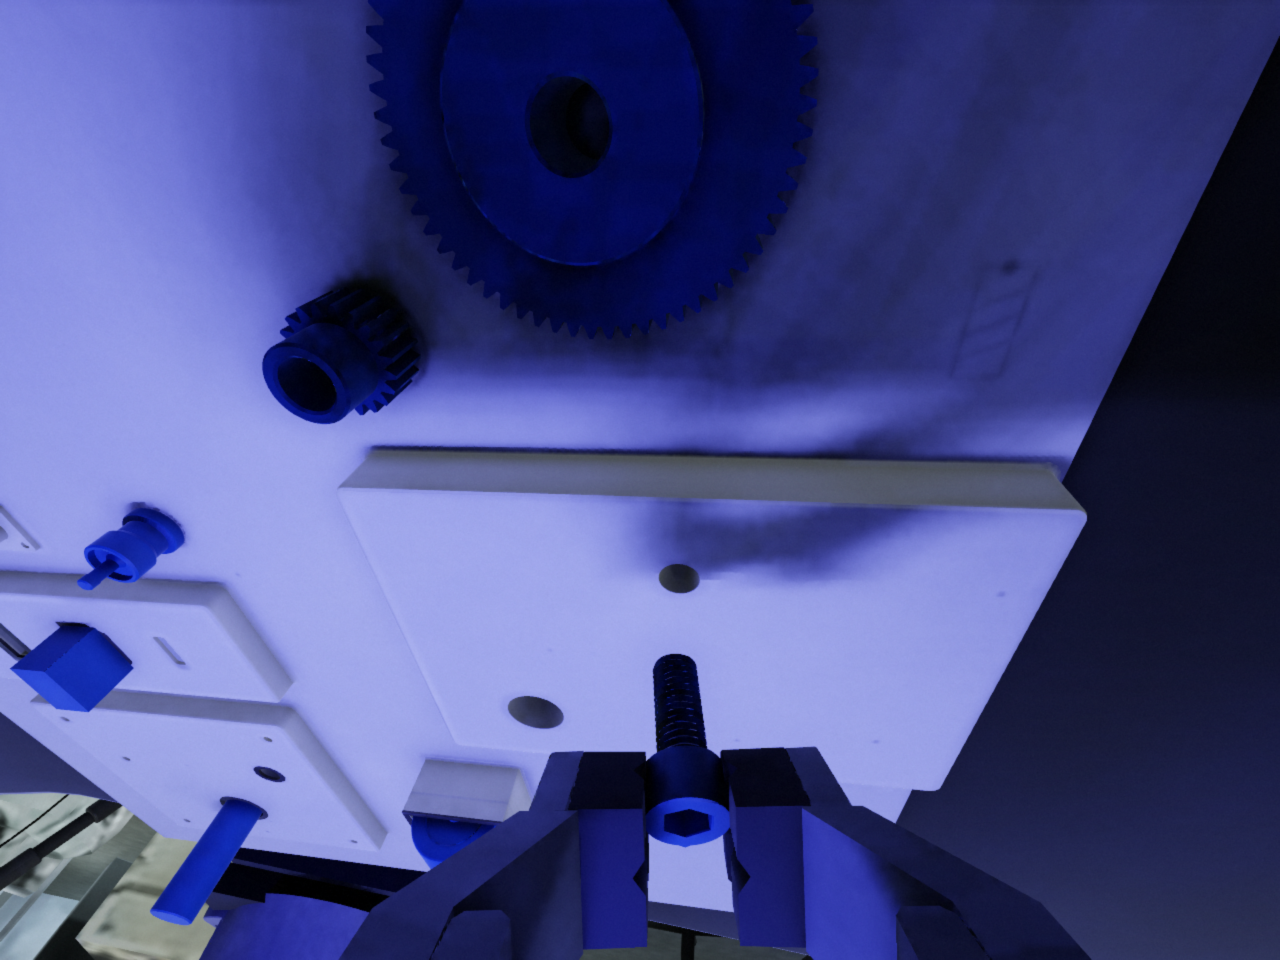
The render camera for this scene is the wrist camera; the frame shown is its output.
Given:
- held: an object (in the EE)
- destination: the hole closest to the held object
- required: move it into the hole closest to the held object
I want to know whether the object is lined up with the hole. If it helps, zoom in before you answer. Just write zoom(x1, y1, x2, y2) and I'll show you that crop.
zoom(470, 530, 830, 890)
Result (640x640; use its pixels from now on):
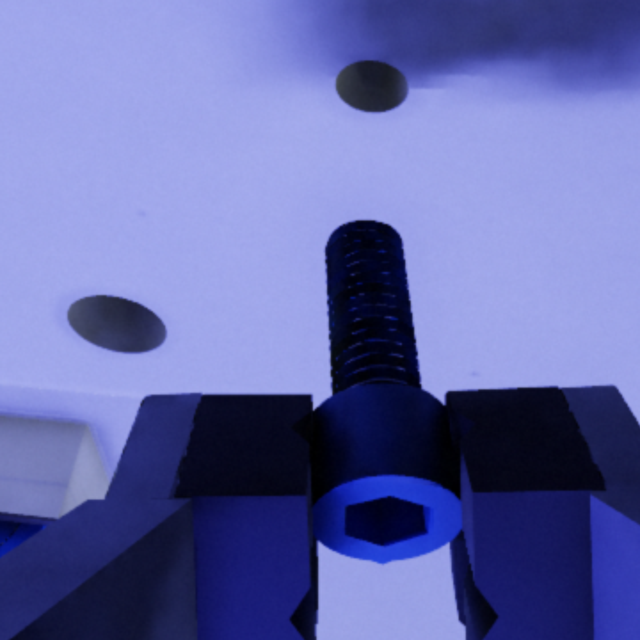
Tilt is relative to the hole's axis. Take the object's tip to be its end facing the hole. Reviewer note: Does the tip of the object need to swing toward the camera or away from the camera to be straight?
The tip needs to swing 6° toward the camera.
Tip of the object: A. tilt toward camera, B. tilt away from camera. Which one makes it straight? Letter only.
A
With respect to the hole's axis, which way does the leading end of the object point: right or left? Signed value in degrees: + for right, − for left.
-7
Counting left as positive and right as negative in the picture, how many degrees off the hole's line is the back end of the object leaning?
-7°
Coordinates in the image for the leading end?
(363, 243)
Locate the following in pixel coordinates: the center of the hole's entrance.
(371, 87)
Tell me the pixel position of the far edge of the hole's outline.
(369, 112)
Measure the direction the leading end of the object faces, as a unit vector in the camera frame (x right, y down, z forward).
[0.00, -0.50, 0.87]
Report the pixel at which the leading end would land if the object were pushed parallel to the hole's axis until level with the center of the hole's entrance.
(376, 88)
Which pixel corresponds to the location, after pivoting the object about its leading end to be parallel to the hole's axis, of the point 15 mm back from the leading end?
(352, 381)
